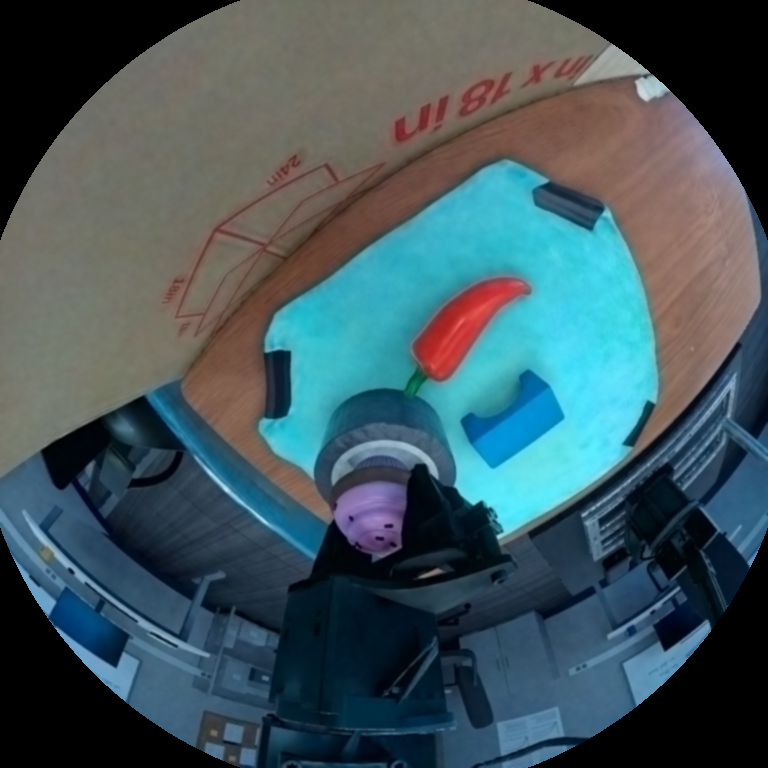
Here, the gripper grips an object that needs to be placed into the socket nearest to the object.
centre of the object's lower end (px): (381, 475)
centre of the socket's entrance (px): (385, 483)
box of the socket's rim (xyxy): [338, 446, 431, 512]
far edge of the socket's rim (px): (384, 512)
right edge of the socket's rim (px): (431, 482)
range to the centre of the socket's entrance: 16.6 cm
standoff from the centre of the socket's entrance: 1.4 mm
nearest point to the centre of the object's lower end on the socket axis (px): (385, 484)
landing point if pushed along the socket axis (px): (381, 473)

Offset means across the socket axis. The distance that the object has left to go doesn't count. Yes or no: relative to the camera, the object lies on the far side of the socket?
No

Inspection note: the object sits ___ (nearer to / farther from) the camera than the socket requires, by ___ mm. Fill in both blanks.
Nearer to, 7.9 mm

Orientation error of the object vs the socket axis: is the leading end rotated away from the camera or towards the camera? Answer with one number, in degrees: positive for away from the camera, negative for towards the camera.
+1

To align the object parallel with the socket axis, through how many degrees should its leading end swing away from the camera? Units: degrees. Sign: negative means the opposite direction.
-1
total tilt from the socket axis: 1 degree
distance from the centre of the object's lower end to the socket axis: 8.3 mm
